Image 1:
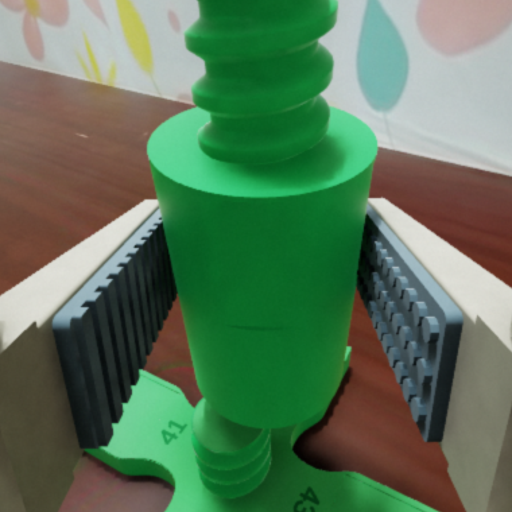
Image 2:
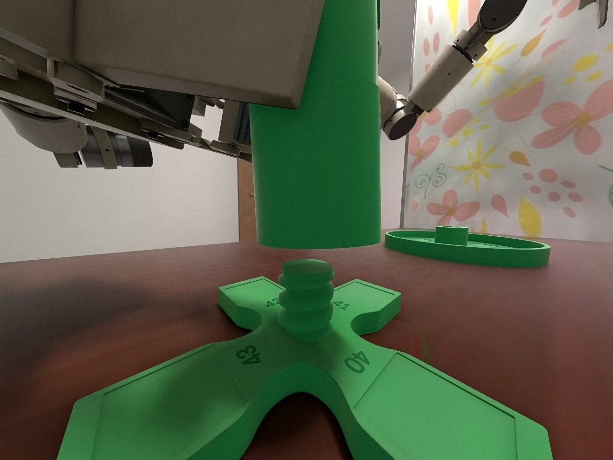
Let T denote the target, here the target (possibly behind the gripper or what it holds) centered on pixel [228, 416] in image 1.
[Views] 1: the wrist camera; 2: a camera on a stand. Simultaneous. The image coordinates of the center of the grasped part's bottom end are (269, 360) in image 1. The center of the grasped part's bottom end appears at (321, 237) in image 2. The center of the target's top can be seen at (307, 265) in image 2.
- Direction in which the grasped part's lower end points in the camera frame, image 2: [0.04, 1.00, 0.08]
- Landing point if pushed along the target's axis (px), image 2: (320, 277)
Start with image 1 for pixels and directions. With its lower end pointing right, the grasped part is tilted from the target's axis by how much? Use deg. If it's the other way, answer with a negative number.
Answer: 0
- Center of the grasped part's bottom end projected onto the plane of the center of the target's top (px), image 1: (270, 391)
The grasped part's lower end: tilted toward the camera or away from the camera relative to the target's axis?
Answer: Away
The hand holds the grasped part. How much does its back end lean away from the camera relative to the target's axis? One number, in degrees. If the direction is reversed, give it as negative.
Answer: -3
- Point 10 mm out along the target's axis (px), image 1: (225, 395)
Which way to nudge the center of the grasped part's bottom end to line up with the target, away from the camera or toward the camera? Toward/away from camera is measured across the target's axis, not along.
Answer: Toward
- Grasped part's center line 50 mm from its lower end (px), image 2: (316, 80)
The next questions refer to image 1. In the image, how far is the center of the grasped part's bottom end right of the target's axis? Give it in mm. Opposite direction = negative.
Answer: +12.9
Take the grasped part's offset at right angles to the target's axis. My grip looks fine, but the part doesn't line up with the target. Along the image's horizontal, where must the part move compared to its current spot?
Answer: To the left of it.
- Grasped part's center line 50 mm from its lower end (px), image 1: (265, 214)
